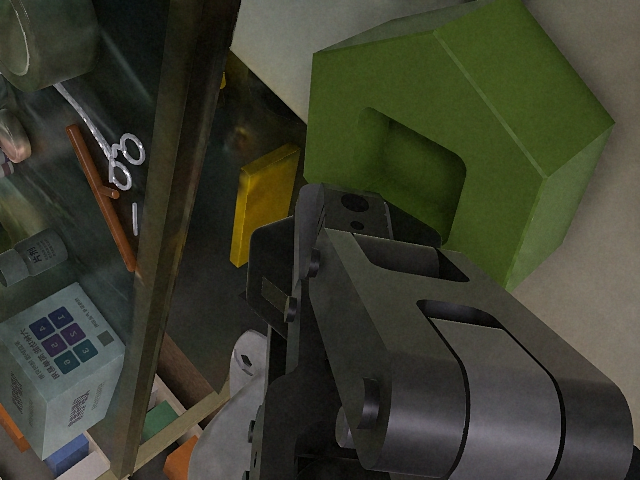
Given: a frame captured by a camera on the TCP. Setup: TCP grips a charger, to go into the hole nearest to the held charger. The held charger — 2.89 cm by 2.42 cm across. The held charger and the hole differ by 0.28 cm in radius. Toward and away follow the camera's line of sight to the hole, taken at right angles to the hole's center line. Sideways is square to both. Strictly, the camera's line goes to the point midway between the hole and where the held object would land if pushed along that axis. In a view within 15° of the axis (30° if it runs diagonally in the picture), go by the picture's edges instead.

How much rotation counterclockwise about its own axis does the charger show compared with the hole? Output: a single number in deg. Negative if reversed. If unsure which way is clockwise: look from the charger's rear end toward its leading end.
5.9
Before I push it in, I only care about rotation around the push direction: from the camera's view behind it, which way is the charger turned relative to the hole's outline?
Counterclockwise
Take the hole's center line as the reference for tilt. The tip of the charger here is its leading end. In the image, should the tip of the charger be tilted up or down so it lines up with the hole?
up
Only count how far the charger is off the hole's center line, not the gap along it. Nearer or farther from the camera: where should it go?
nearer
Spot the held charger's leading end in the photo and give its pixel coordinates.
(399, 245)
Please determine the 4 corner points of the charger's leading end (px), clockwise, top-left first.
(369, 186), (447, 233), (429, 305), (357, 256)
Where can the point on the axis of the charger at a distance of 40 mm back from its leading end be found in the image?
(284, 295)
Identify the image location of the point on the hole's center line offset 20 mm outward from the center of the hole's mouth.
(353, 210)
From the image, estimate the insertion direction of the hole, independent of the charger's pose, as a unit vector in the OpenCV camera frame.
[0.68, -0.45, 0.57]
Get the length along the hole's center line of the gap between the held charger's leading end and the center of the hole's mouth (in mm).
6.8 mm
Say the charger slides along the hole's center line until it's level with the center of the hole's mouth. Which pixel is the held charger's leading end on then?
(414, 234)
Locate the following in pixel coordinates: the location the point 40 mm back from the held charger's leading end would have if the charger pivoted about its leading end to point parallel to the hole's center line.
(294, 323)
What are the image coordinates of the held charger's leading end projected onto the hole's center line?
(387, 188)
